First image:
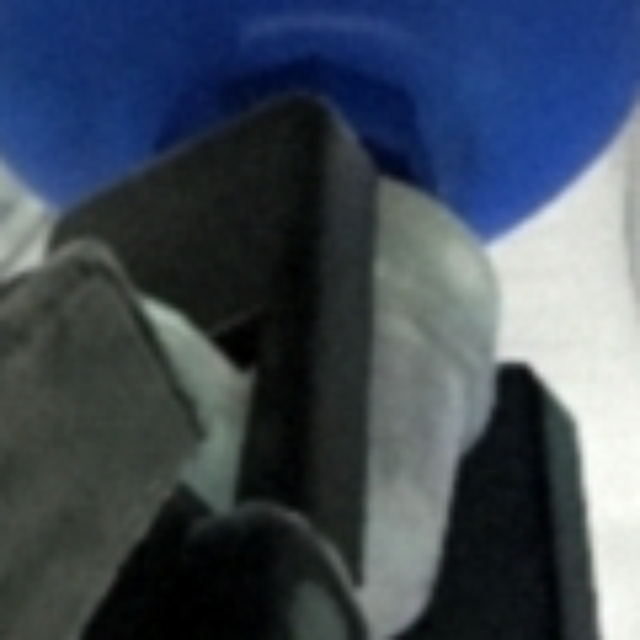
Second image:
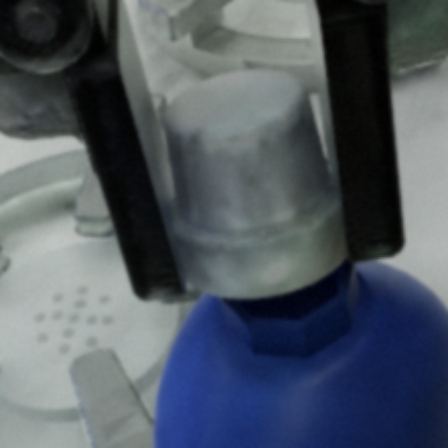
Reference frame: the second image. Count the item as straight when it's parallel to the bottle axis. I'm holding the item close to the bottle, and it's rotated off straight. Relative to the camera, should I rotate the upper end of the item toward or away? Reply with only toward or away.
toward

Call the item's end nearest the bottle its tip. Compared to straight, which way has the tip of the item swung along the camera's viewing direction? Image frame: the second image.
Toward the camera

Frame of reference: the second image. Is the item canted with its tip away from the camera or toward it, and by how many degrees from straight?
Tip toward the camera, 14°

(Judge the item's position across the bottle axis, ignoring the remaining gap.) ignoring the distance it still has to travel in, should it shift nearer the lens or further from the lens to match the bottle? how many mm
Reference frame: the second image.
nearer the lens, 0.8 mm

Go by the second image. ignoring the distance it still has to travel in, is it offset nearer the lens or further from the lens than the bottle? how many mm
further from the lens, 0.8 mm

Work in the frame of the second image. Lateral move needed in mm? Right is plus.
1.9 mm

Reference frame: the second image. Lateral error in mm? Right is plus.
-1.9 mm

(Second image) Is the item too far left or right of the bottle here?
left
